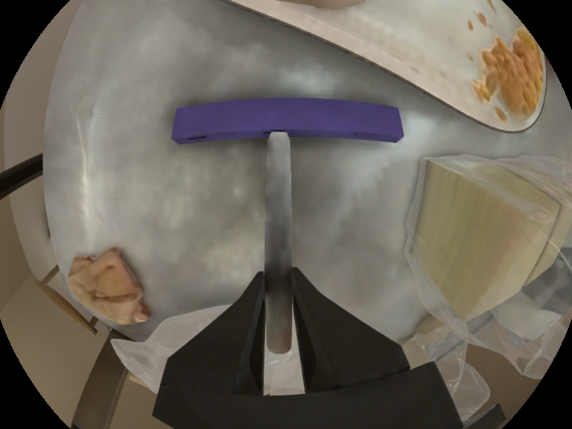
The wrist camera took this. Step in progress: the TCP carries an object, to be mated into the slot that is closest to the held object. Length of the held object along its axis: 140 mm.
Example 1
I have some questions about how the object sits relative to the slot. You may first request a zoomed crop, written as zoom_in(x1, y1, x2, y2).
zoom_in(220, 110, 320, 210)
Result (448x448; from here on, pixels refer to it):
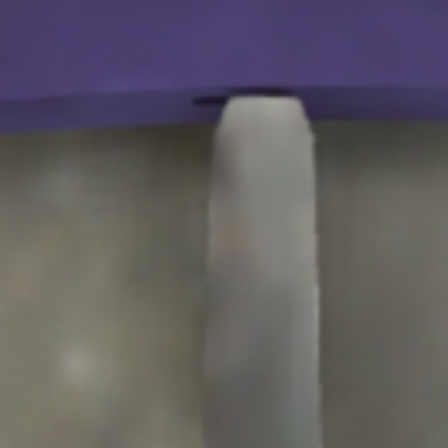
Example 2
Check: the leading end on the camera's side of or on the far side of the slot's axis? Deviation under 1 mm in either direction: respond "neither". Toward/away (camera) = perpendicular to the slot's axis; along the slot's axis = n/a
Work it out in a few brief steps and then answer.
Leading end at (263, 98), slot at (245, 100)
Gap along the axis ≈ 1.4 mm
Pushed straight in, it lands at (263, 87)
Its miss has a component of 12.6 px towards the camera
Scale that way ≈ 3.88 px/mm
Offset = 12.6 / 3.88 = 3.2 mm
Final answer: camera's side
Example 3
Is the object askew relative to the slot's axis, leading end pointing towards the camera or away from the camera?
towards
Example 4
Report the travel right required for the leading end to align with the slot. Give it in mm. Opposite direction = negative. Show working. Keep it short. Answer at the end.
Leading end at (263, 98), slot at (245, 100)
Gap along the axis ≈ 1.4 mm
Pushed straight in, it lands at (263, 87)
Its miss has a component of 18.3 px right
Scale that way ≈ 8.88 px/mm
Offset = 18.3 / 8.88 = 2.1 mm
Final answer: -2.1
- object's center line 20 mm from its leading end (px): (262, 276)
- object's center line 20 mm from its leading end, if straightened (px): (265, 270)
